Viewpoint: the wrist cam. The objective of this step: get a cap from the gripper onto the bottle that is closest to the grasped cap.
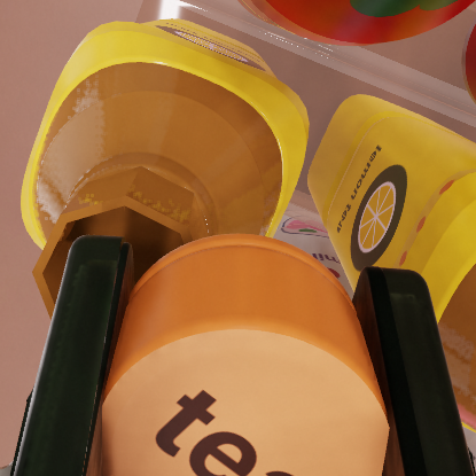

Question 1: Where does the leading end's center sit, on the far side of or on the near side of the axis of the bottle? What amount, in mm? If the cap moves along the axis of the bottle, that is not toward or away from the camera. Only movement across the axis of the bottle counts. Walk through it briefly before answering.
Leading end at x=238, y=337, bottle at x=120, y=280
Gap along the axis ≈ 8.6 mm
Pushed straight on, it lands at x=237, y=307
Its miss has a component of 7.2 px to the far side
Scale that way ≈ 6.36 px/mm
Offset = 7.2 / 6.36 = 1.1 mm
Answer: 1.1 mm to the far side
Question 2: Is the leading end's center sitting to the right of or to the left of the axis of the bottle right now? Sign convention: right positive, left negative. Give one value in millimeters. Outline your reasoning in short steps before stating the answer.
Leading end at x=238, y=337, bottle at x=120, y=280
Gap along the axis ≈ 8.6 mm
Pushed straight on, it lands at x=237, y=307
Its miss has a component of 119.7 px right
Scale that way ≈ 6.89 px/mm
Offset = 119.7 / 6.89 = 17.4 mm
Answer: +17.4
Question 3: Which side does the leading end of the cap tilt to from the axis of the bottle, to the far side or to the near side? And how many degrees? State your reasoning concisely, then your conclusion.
If it were straight, the cap would be seen about 29° from end-on
It's seen about 34° from end-on
Its rear end leans 34 - 29 = 5° to the far side, so its leading end points to the near side
Answer: 5° to the near side
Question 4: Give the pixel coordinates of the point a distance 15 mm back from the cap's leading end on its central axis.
x=240, y=418
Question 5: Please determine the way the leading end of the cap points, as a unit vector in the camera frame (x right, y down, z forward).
[0.06, -0.30, 0.95]
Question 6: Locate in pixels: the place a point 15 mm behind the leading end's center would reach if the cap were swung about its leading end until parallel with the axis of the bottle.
x=241, y=408
